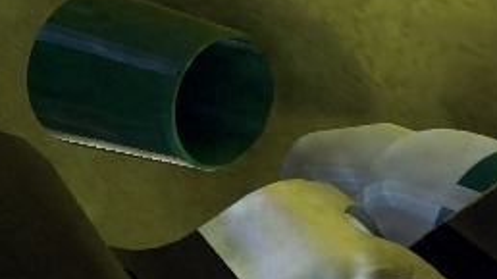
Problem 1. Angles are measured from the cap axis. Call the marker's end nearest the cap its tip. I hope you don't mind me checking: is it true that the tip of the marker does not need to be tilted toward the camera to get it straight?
No

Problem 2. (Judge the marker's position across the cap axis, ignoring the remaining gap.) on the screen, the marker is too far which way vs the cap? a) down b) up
a

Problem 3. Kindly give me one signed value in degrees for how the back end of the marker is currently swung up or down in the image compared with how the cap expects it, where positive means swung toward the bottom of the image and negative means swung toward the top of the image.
+3.5°
